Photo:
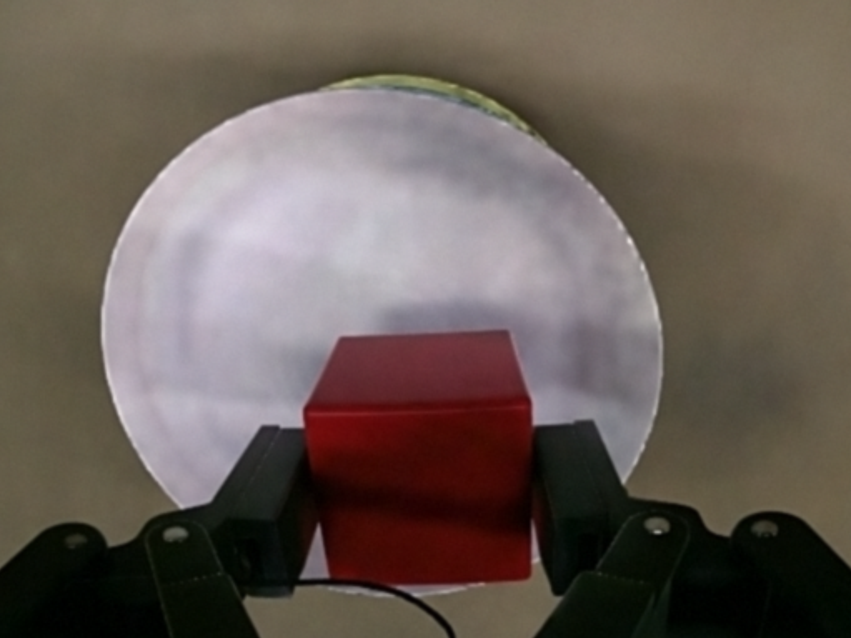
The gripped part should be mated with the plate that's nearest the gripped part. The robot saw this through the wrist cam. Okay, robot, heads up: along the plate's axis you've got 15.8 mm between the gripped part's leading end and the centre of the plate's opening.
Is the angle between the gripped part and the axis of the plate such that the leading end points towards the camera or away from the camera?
Away

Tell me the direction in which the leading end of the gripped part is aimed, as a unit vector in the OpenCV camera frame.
[-0.04, -0.13, 0.99]

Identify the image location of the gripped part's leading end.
(428, 411)

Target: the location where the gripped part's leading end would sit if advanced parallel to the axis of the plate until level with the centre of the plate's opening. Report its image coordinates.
(429, 386)

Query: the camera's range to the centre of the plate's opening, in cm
21.1 cm

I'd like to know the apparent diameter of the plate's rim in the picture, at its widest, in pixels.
550 px

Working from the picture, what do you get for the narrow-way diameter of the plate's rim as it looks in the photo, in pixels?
487 px

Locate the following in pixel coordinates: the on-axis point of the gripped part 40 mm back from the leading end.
(424, 482)

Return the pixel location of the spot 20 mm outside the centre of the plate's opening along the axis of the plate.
(360, 421)

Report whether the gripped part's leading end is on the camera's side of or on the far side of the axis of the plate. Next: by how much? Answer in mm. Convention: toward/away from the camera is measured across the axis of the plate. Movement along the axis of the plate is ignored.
Camera's side, 4 mm

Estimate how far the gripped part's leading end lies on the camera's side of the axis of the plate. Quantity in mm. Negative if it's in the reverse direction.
4

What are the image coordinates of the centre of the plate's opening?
(368, 387)

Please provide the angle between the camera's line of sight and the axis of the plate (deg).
30°
